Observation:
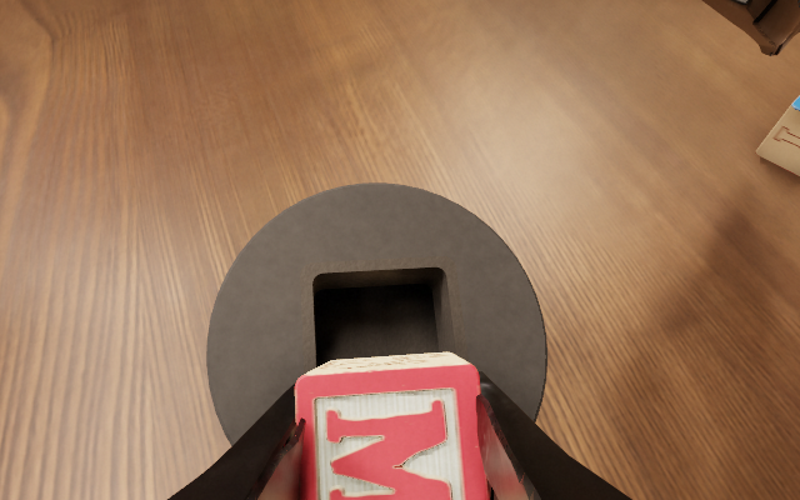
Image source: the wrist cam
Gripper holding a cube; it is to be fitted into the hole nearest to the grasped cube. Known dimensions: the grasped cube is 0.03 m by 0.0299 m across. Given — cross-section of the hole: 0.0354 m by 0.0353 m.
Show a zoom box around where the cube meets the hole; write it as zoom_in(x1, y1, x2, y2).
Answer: zoom_in(160, 100, 560, 500)
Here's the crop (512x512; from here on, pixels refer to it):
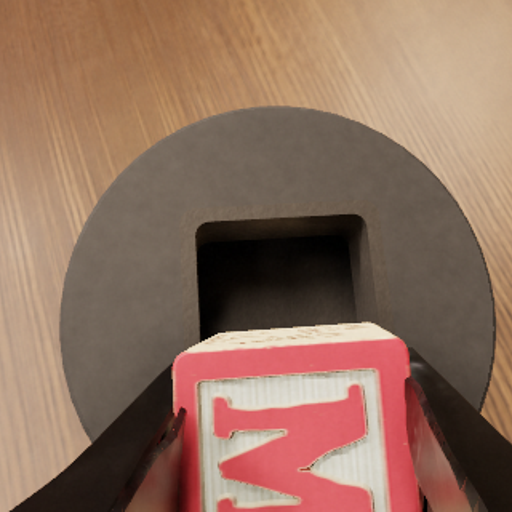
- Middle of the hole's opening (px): [289, 303]
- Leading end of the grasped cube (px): [300, 416]
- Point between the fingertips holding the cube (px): [297, 379]
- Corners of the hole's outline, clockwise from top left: [194, 222], [365, 213], [387, 388], [202, 407]
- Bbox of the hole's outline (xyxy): [194, 213, 387, 407]
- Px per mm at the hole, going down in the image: 5.1
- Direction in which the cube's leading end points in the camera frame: [0.00, 0.15, 0.99]
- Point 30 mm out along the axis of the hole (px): [313, 277]
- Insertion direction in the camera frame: [-0.15, 0.31, 0.94]
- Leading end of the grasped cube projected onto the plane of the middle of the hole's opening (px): [292, 414]
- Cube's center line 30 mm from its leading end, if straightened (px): [334, 425]
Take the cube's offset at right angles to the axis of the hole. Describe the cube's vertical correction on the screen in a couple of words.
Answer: Move it up
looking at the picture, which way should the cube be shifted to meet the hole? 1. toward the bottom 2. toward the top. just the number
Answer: 2
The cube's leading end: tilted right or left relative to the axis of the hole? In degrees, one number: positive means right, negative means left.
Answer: 9
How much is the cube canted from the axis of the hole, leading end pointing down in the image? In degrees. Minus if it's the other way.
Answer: -9
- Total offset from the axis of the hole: 20.6 mm
